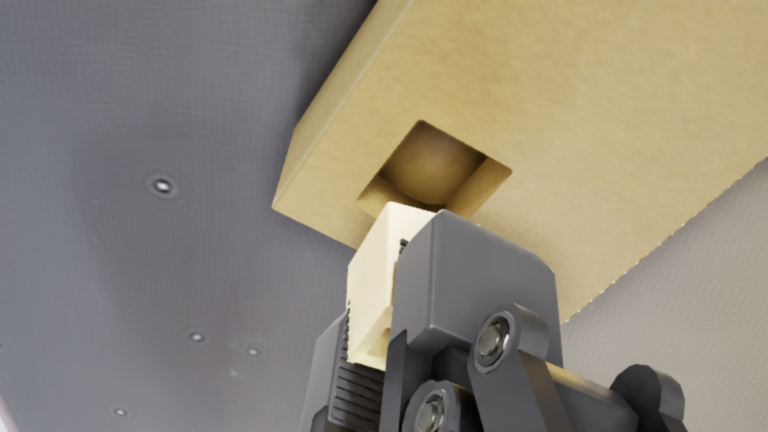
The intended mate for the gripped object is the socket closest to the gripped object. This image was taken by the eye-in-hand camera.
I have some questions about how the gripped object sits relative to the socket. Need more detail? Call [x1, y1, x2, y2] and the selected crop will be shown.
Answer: [310, 40, 610, 340]
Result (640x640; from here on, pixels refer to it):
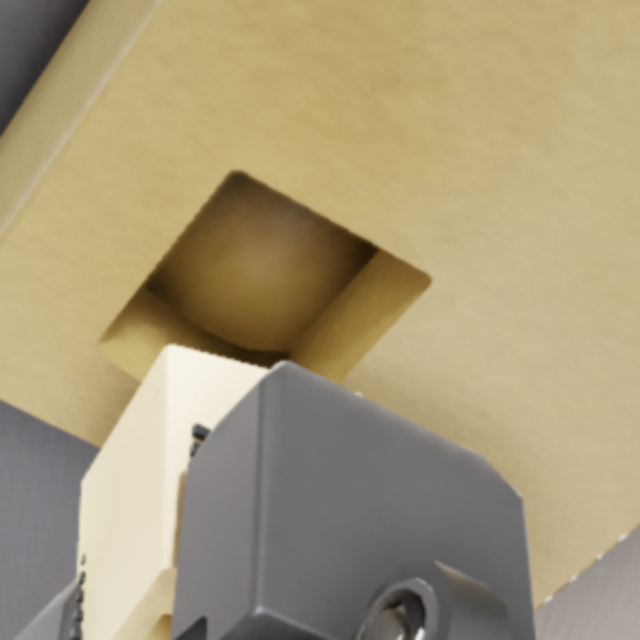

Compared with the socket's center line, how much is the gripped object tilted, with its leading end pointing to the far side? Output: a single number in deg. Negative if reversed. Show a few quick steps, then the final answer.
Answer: If it were straight, the gripped object would be seen about 44° from end-on
It's seen about 53° from end-on
Its back end leans 53 - 44 = 9° to the far side, so its leading end points to the near side
Answer: -9

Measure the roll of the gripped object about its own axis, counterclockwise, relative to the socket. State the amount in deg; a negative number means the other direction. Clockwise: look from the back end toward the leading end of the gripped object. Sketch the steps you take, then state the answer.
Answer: Across its leading end, its midline runs from x=119, y=420 to x=308, y=467
Matched to the socket, that would run from x=126, y=411 to x=301, y=475
So it's rolled about 9° counterclockwise
Answer: 9

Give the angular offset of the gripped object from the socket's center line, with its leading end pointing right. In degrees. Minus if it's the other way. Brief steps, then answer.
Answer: Leading end at x=215, y=444
10 mm back along its center line: x=217, y=576
If it were straight, that would be at x=204, y=560
The difference has a component of 13.9 px right
At about 16.66 px/mm, that's 13.9 / 16.66 = 0.8 mm
Its back end leans asin(0.8 / 10) = 5° that way, so its leading end points left
Answer: -5

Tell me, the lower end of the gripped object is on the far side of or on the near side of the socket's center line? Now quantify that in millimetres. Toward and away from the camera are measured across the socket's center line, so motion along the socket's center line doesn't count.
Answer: Far side, 4.6 mm

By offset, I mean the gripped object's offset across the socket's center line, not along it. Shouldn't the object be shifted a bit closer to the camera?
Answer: Yes

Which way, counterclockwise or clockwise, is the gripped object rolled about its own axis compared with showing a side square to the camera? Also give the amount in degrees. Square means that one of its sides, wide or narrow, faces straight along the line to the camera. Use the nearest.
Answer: Clockwise, 23 deg
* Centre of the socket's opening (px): x=253, y=321
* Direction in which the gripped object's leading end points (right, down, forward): [0.01, -0.77, 0.63]
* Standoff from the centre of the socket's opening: 7.1 mm
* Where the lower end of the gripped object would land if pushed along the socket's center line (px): x=222, y=371
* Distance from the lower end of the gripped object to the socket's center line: 4.9 mm
